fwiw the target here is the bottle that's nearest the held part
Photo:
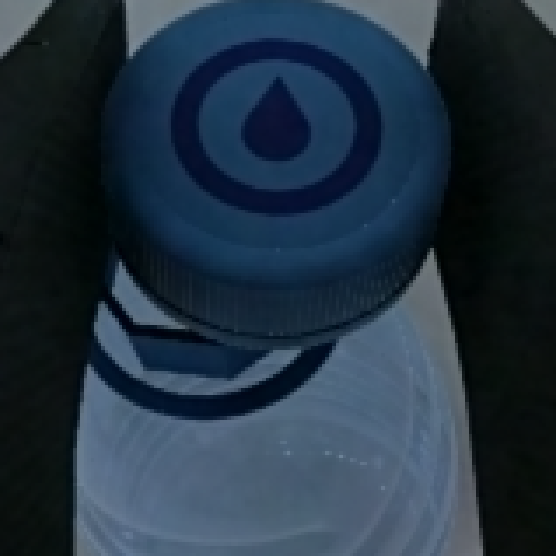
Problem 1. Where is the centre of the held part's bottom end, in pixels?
(272,199)

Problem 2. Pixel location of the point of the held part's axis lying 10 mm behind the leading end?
(275,143)

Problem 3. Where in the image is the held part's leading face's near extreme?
(310,348)

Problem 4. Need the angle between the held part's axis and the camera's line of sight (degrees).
30

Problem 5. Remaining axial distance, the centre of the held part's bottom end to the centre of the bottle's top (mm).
13.5 mm

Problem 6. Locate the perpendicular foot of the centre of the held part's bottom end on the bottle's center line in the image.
(174,174)

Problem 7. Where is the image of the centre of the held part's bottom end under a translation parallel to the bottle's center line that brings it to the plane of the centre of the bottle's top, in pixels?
(282,262)

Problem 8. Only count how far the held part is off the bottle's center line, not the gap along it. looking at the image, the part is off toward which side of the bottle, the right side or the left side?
the right side

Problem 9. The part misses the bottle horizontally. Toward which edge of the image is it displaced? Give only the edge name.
right

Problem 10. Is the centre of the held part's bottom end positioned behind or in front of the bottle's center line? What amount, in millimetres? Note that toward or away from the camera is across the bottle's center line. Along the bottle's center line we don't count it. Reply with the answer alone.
5.2 mm in front

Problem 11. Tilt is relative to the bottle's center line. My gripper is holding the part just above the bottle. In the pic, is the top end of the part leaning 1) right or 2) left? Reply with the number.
1
